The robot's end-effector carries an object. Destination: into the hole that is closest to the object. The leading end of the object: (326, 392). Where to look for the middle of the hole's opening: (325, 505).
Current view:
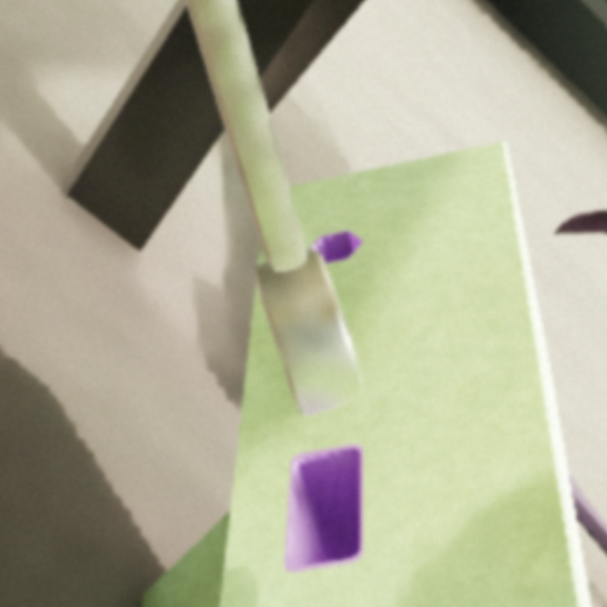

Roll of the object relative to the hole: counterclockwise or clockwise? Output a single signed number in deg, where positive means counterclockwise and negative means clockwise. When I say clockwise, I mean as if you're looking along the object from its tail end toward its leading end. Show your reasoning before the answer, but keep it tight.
Across its leading end, its midline runs from (294, 402) to (357, 381)
Matched to the hole, that would run from (294, 397) to (358, 386)
So it's rolled about 14° counterclockwise
Answer: 14

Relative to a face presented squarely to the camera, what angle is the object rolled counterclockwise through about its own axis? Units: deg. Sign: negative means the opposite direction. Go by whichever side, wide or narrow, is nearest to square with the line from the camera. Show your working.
Across its leading end, its midline runs from (294, 402) to (357, 381)
Square to the camera, that would run from (294, 401) to (358, 382)
So it's rolled about 2° counterclockwise
Answer: 2

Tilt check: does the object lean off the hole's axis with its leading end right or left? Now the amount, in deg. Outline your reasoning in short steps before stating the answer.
Leading end at (326, 392)
30 mm back along its center line: (254, 148)
If it were straight, that would be at (246, 145)
The difference has a component of 6.5 px right
At about 10.84 px/mm, that's 6.5 / 10.84 = 0.6 mm
Its tail end leans asin(0.6 / 30) = 1° that way, so its leading end points left
Answer: left, 1 degree

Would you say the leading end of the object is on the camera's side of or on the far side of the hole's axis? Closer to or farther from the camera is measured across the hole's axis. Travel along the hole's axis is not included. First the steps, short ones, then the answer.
Leading end at (326, 392), hole at (325, 505)
Gap along the axis ≈ 10.2 mm
Pushed straight in, it lands at (349, 462)
Its miss has a component of 32.5 px away from the camera
Scale that way ≈ 6.03 px/mm
Offset = 32.5 / 6.03 = 5.4 mm
Answer: far side

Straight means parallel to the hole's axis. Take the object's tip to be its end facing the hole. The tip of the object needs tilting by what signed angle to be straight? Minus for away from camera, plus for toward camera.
+2°

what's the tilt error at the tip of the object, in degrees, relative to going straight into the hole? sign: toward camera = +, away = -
-2°

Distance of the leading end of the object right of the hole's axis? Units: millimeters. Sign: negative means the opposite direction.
3.9

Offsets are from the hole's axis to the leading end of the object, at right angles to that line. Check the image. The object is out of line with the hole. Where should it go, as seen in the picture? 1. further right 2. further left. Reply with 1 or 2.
2

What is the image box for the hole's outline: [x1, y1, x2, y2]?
[286, 446, 360, 568]

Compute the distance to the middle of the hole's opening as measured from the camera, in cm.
14.7 cm

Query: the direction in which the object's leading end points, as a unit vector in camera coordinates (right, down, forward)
[0.22, 0.75, 0.62]

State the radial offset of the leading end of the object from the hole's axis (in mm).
6.7 mm
